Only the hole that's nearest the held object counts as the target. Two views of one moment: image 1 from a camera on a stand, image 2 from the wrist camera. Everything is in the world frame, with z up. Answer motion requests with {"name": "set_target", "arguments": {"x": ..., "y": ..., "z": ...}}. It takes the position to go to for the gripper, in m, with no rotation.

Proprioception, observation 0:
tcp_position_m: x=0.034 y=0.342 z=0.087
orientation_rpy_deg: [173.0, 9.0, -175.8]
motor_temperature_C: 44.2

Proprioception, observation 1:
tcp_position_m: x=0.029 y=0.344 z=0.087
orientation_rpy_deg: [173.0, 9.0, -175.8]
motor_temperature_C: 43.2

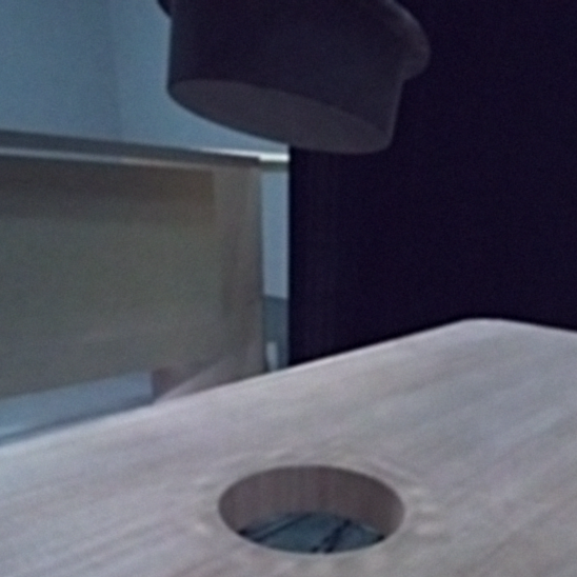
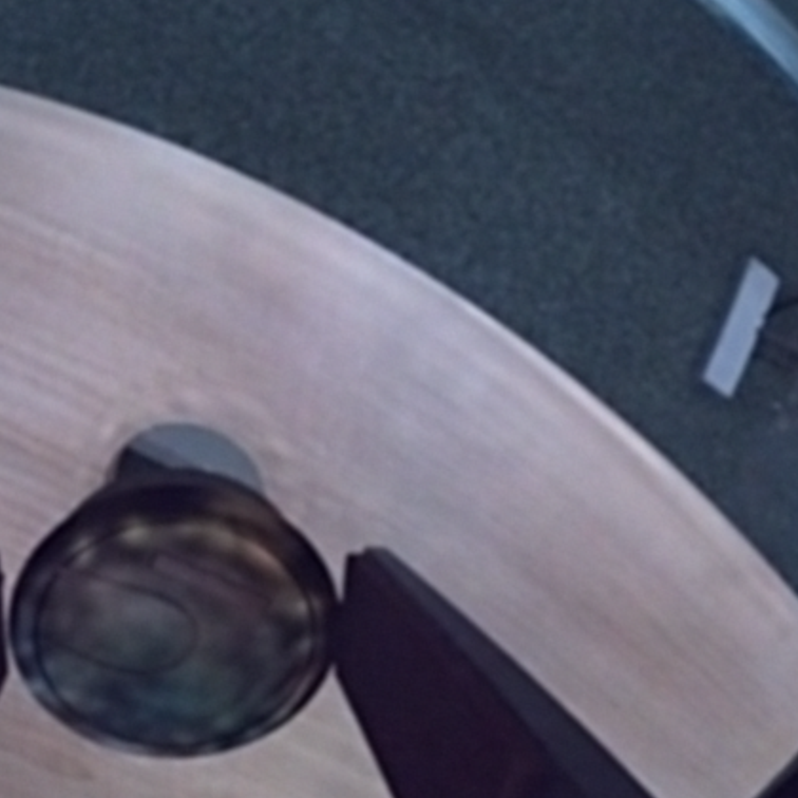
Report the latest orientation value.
[173.0, 9.0, -175.8]
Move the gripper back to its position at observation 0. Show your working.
Now at x=0.029 y=0.344 z=0.087
Move by x=0.005 y=-0.002 z=0.000
x: 0.029 + 0.005 = 0.034
y: 0.344 - 0.002 = 0.342
z: 0.087 + 0.000 = 0.087
Answer: {"name": "set_target", "arguments": {"x": 0.034, "y": 0.342, "z": 0.087}}
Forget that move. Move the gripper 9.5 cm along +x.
{"name": "set_target", "arguments": {"x": 0.124, "y": 0.344, "z": 0.087}}
